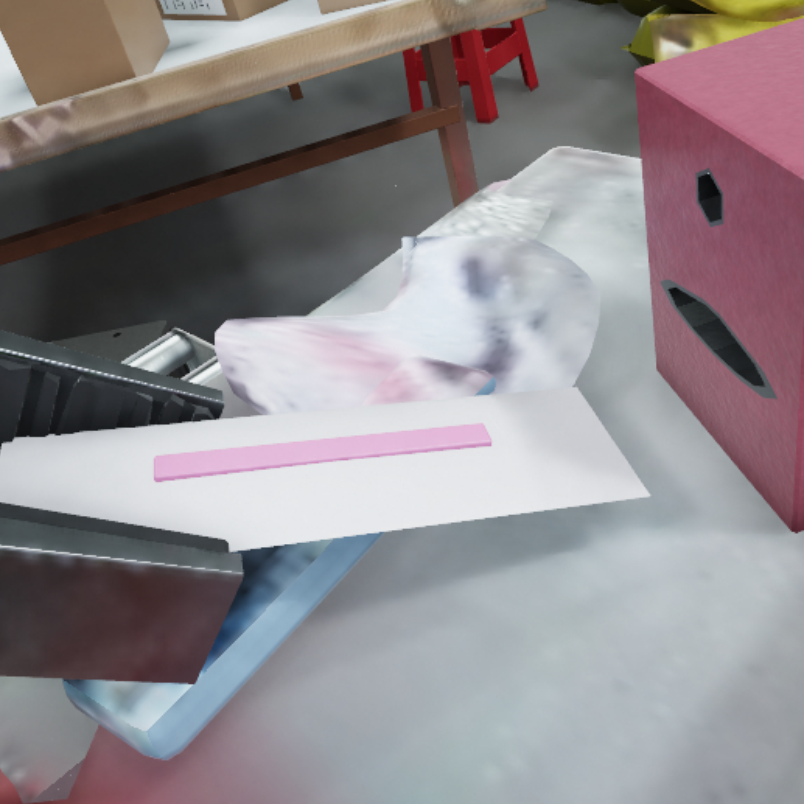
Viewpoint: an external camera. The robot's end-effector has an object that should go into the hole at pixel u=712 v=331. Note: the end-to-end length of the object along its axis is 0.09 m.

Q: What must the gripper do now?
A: Tilt the object's tail end 13 deg down in the image and 10 deg farther from the camera, pivoting on its leading end. Shift the object 10.4 mm up in the image and 7.3 mm closer to the camera. Then slide it straight in.
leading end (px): (610, 437)
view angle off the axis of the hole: 68 deg
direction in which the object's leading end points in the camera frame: [0.95, -0.10, 0.28]
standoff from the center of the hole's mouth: 19.0 mm
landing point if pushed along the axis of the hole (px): (717, 398)
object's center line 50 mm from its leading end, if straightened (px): (312, 543)
